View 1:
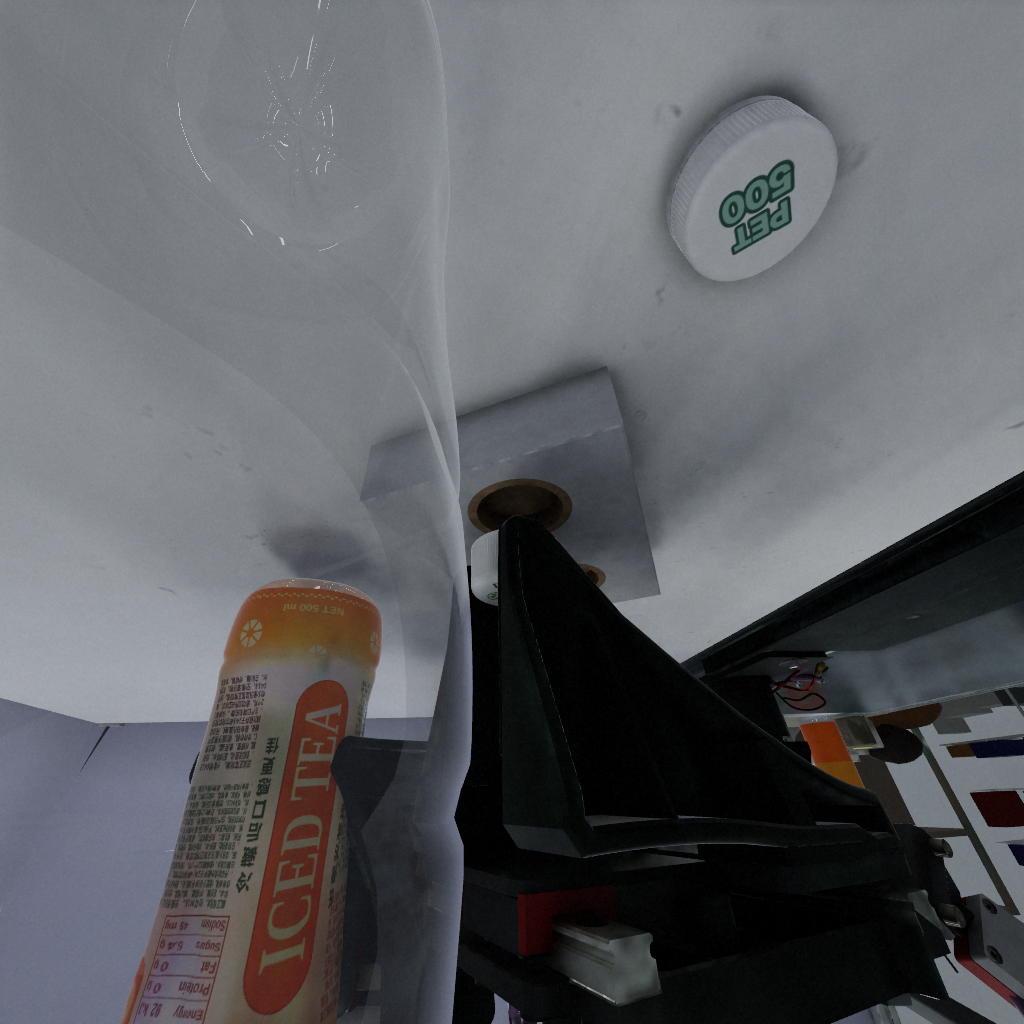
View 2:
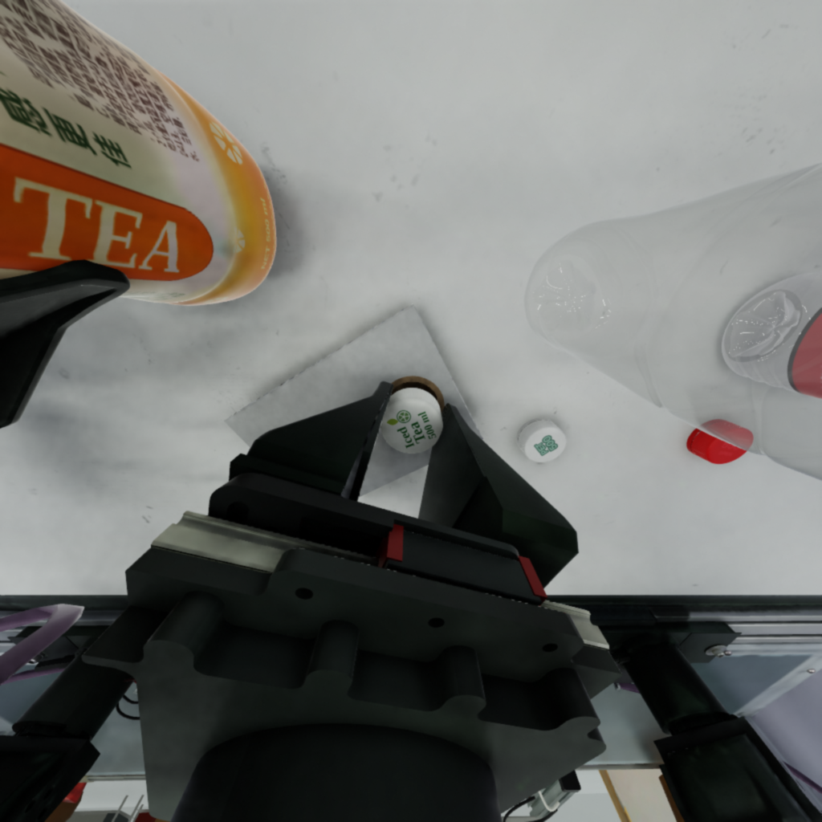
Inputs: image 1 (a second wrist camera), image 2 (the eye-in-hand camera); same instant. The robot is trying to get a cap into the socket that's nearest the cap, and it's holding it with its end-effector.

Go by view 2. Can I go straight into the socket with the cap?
No. Shift the cap 2.3 mm away from the camera. Then slide it straight in.
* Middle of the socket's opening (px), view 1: (520, 512)
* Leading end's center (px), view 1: (515, 550)
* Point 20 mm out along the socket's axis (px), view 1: (523, 560)
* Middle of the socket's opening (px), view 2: (412, 407)
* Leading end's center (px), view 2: (411, 414)
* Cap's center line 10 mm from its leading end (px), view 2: (411, 423)
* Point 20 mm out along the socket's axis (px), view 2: (413, 422)
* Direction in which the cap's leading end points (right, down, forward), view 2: [0.01, -0.40, 0.92]
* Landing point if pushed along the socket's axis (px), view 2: (411, 403)
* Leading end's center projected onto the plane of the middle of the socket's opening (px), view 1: (513, 512)

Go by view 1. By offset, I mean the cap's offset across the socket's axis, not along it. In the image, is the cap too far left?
Yes

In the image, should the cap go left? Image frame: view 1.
No

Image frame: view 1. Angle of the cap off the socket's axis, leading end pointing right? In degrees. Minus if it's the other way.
1

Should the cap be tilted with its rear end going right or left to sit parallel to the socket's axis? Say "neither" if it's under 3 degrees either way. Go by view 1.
neither
